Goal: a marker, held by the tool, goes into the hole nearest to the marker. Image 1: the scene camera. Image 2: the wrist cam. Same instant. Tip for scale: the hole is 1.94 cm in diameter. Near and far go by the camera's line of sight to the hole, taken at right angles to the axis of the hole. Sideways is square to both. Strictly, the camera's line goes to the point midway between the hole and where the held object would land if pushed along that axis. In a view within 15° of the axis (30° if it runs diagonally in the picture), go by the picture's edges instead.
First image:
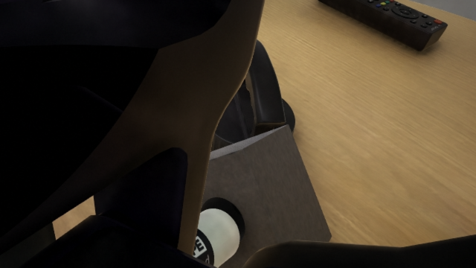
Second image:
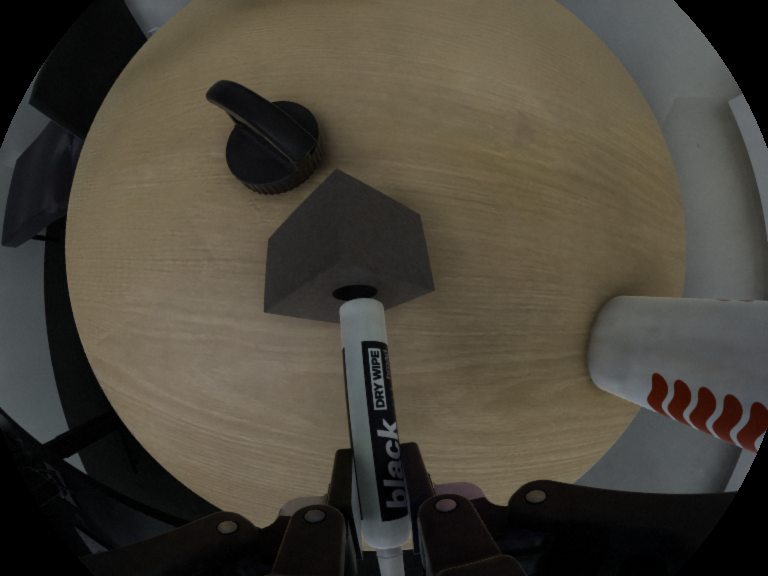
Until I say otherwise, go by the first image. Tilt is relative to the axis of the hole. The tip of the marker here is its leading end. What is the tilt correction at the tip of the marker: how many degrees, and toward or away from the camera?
10° toward the camera

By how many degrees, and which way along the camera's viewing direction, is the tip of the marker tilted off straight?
10° away from the camera

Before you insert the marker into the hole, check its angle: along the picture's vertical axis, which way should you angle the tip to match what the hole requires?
Up

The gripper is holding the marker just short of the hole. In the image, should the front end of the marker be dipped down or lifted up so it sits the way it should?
up

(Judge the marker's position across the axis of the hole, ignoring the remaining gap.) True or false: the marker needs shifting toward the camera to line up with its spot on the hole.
False

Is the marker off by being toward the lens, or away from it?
Toward the lens, 0.9 mm.
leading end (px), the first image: (216, 233)
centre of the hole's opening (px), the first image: (222, 222)
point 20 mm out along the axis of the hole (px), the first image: (189, 249)
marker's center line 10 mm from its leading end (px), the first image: (202, 244)
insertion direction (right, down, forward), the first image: [0.49, -0.22, 0.84]
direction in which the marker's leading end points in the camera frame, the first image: [0.42, -0.07, 0.90]
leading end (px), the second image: (361, 308)
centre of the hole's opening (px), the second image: (355, 293)
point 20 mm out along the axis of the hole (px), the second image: (358, 340)
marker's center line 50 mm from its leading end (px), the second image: (373, 432)
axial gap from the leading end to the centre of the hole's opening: 6.9 mm
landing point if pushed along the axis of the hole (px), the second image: (360, 292)
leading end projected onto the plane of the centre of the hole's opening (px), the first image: (226, 225)
